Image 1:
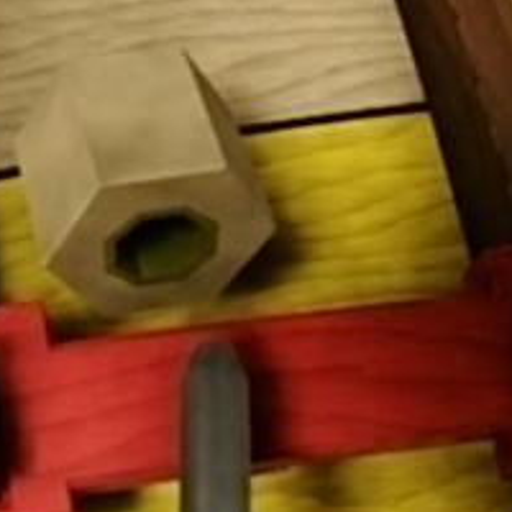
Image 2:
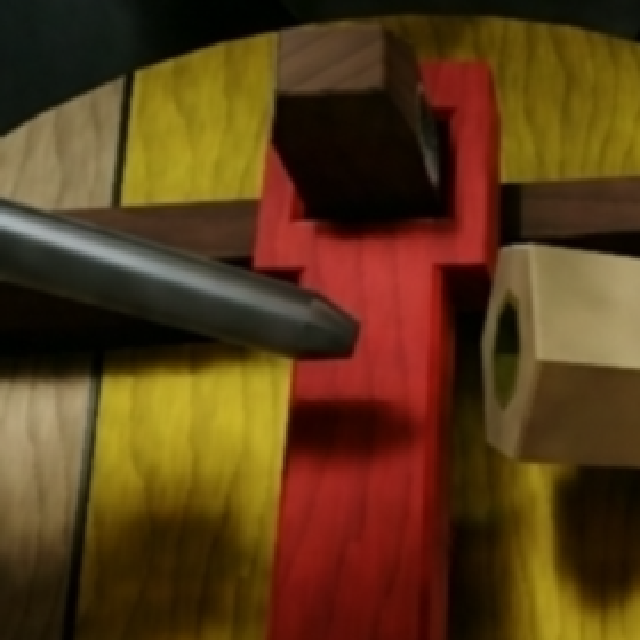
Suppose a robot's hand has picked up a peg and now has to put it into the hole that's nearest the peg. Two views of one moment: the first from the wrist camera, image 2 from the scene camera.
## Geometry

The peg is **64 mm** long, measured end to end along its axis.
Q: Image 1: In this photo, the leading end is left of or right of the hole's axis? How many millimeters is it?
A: right, 2.2 mm
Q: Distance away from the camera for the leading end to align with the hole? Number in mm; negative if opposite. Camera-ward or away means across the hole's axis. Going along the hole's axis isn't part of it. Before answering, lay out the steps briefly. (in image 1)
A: Image 1: leading end at (212, 347), hole at (161, 247)
Image 2: leading end at (357, 340), hole at (506, 350)
Let g be the gap along the axis, d the offset away from image 1's camera, and s the offset to the right in image 1
s ≈ 2.2 mm
In image 1 it looks 11.6 mm out along the axis: 0.78 g + 0.63 d - 0.01 s = 11.6
In image 2 it looks 0.4 mm across the axis (down is positive): 0.64 d + 0.77 s = 0.4
Solving: g = 16.5 mm, d = -2.0 mm
Answer: +2.0
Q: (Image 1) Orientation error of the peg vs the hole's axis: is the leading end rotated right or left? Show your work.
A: Leading end at (212, 347)
10 mm back along its center line: (213, 428)
If it were straight, that would be at (236, 426)
The difference has a component of 22.6 px left
At about 9.89 px/mm, that's 22.6 / 9.89 = 2.3 mm
Its tail end leans asin(2.3 / 10) = 13° that way, so its leading end points right
Answer: right
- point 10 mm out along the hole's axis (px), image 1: (181, 315)
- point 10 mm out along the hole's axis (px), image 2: (416, 342)
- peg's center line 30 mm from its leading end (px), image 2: (29, 246)
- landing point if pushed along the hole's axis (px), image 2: (512, 354)
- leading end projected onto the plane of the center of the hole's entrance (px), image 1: (176, 231)
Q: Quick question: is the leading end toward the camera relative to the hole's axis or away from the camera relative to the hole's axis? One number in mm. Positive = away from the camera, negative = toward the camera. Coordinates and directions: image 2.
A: -3.0
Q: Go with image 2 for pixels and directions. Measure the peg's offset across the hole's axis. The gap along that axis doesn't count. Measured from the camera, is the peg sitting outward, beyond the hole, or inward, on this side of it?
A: Inward
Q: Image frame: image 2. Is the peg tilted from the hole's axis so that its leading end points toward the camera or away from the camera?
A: toward
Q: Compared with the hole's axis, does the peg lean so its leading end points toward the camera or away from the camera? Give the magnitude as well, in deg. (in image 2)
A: toward, 7 degrees
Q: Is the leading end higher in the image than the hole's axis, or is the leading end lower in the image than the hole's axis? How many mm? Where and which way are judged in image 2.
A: lower, 0.4 mm
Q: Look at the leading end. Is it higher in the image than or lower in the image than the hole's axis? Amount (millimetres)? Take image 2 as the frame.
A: lower, 0.4 mm
